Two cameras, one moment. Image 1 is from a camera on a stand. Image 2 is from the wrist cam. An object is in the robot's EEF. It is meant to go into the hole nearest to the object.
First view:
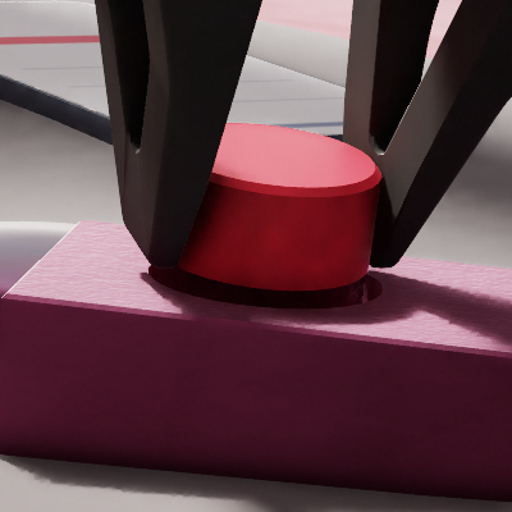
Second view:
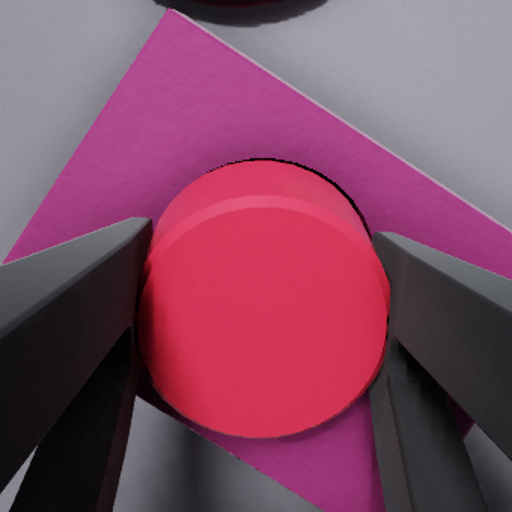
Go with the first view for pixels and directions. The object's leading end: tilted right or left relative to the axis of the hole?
Left
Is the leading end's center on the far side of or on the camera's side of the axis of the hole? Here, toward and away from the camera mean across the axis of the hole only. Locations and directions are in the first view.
Far side
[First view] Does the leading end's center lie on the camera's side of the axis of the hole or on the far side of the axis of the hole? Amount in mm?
1.3 mm to the far side
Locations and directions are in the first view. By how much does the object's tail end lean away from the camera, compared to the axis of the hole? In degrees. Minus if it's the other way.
-5
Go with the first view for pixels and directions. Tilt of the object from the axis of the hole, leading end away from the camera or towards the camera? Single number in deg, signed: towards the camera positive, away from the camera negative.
-5
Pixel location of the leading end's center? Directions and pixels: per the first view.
(259, 252)
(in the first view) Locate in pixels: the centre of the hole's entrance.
(265, 278)
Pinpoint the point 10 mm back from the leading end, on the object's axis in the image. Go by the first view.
(268, 182)
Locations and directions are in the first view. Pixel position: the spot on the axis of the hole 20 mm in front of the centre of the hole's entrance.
(278, 134)
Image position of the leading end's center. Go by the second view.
(259, 268)
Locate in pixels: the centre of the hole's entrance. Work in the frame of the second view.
(262, 271)
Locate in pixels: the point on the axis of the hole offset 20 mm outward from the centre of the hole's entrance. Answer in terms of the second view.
(267, 339)
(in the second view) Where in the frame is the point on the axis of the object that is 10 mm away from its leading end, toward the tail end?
(261, 307)
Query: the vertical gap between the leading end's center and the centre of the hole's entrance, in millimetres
3.3
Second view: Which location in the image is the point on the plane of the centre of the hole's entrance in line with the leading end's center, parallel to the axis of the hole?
(259, 260)
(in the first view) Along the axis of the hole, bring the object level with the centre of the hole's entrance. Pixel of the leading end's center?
(257, 275)
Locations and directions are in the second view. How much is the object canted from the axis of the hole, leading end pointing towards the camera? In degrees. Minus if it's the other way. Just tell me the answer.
6
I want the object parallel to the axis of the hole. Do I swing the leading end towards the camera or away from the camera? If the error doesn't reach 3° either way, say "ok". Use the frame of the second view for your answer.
Away
